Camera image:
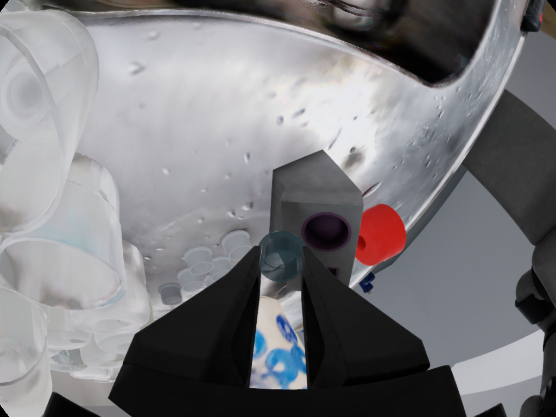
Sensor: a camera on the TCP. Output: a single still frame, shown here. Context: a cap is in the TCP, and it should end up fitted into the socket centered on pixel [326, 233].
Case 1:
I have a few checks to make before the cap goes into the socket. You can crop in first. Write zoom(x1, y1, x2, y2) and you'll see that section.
zoom(200, 140, 390, 330)
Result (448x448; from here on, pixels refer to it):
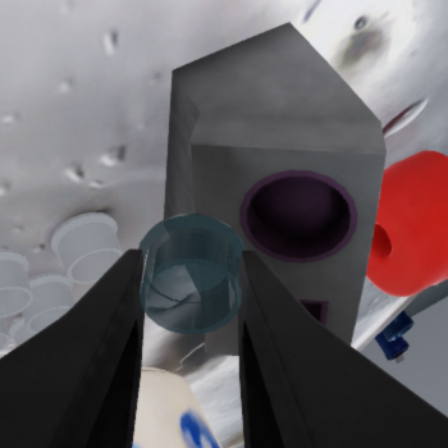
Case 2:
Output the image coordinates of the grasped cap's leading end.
(192, 257)
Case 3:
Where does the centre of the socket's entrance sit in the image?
(298, 219)
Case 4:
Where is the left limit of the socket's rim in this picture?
(246, 210)
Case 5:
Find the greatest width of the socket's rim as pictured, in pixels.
104 px
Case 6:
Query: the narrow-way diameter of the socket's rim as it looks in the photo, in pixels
82 px
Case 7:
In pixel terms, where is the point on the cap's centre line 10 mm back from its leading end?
(191, 288)
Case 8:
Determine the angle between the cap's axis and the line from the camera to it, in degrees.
36.5°
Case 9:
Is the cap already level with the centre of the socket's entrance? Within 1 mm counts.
No
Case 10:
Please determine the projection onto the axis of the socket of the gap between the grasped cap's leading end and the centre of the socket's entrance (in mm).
17.3 mm
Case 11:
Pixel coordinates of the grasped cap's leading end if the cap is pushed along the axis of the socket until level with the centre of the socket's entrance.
(207, 207)
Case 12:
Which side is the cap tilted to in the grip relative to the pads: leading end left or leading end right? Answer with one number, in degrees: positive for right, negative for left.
0.3
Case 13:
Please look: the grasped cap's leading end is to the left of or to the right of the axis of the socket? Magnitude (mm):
Left, 21.2 mm
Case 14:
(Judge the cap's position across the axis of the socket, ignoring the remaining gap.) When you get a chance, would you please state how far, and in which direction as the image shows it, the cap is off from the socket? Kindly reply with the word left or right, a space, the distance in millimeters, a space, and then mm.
left 21.2 mm
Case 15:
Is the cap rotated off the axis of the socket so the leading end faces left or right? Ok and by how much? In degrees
Left, 9.7°
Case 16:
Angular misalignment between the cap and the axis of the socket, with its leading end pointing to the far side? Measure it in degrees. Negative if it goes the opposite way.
7.8
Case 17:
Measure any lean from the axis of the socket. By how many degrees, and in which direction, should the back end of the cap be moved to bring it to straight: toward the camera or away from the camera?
7.8°, away from the camera
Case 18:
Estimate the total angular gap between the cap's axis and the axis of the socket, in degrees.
12.4°
